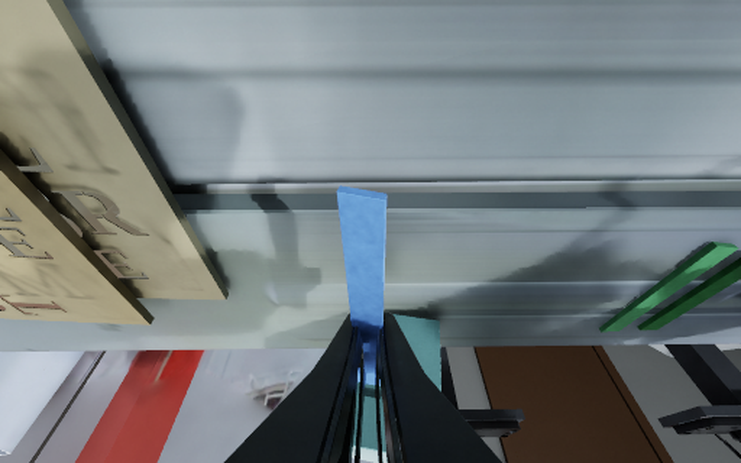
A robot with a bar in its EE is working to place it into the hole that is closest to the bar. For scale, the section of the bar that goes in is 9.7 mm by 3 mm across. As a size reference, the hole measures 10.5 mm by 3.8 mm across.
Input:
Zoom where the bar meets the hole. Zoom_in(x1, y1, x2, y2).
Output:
zoom_in(280, 290, 430, 440)
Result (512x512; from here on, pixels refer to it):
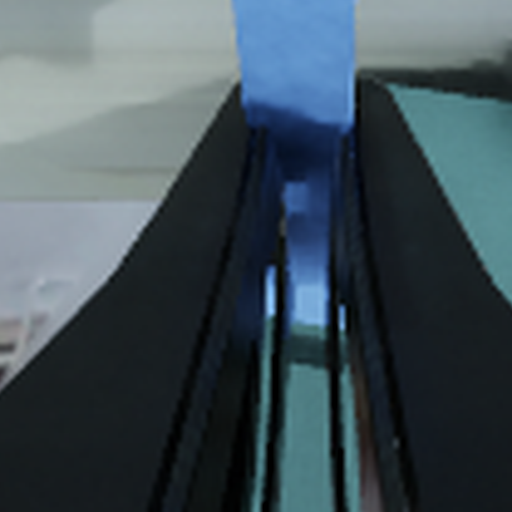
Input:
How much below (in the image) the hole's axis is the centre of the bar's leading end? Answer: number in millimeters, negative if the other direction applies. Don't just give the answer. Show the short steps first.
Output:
Leading end at [307, 310], hole at [311, 351]
Gap along the axis ≈ 27.6 mm
Pushed straight in, it lands at [308, 373]
Its miss has a component of 22.5 px down in the image
Scale that way ≈ 8.05 px/mm
Offset = 22.5 / 8.05 = 2.8 mm
=> 2.8
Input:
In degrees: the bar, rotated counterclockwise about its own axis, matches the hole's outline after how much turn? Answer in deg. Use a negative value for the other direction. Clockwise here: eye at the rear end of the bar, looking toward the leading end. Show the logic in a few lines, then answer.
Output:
Across its leading end, its midline runs from [269, 304] to [346, 317]
Matched to the hole, that would run from [269, 304] to [346, 316]
So it's rolled about 0°
=> 0
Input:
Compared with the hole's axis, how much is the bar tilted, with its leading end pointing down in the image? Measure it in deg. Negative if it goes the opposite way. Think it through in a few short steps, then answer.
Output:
Leading end at [307, 310]
50 mm back along its center line: [301, 47]
If it were straight, that would be at [307, 112]
The difference has a component of 67.2 px up in the image
At about 11.03 px/mm, that's 67.2 / 11.03 = 6.1 mm
Its rear end leans asin(6.1 / 50) = 7° that way, so its leading end points down in the image
=> 7
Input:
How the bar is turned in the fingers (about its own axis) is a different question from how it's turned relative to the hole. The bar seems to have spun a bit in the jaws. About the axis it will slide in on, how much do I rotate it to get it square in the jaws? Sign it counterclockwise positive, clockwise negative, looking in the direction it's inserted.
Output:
9°
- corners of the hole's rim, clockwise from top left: [277, 329], [349, 342], [346, 372], [272, 359]
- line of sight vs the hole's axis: 14 degrees
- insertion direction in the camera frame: [0.00, 0.71, 0.70]
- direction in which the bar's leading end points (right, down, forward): [0.01, 0.79, 0.61]
